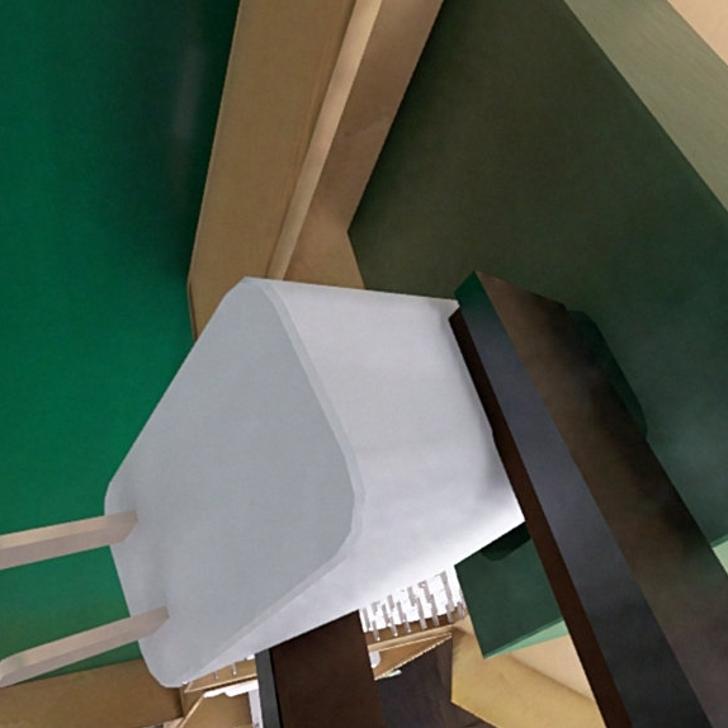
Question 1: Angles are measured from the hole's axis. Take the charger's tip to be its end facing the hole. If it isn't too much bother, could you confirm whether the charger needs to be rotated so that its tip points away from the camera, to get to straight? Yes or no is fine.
No

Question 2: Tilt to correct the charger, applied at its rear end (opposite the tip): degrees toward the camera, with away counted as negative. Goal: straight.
-18°

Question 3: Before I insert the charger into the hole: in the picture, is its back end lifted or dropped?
Dropped

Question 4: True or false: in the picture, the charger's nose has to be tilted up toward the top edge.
False

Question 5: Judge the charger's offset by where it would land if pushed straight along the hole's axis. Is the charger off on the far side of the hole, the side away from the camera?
No

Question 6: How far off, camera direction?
3 mm too close to the camera.
